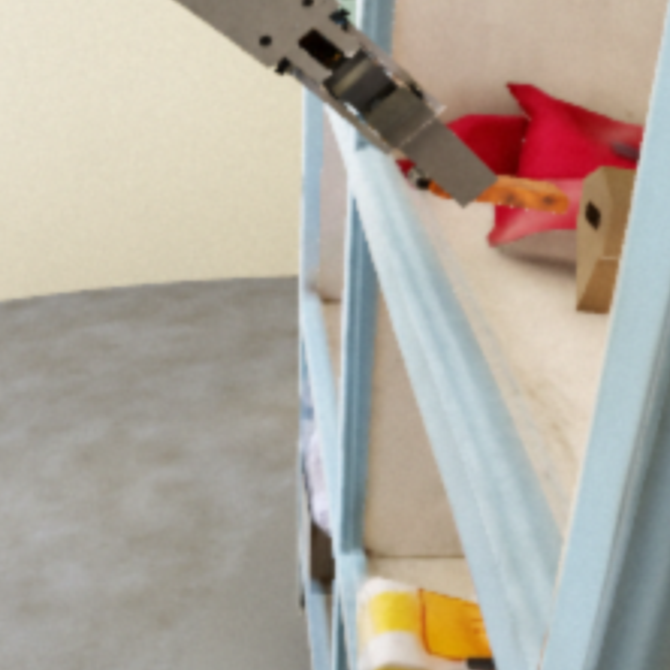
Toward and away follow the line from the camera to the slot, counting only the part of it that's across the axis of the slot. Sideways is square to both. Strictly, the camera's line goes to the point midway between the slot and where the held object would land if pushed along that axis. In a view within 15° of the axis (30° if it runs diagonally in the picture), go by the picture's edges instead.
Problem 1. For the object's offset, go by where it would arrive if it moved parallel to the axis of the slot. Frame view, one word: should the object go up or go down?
down

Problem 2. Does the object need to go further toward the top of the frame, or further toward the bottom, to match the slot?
Further toward the bottom

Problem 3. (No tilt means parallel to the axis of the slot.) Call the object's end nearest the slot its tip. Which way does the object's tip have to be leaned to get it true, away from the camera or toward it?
Toward

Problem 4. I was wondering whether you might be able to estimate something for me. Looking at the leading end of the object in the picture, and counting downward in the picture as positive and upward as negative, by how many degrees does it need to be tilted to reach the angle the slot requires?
-3.5°

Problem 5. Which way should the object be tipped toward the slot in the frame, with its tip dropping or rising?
rising
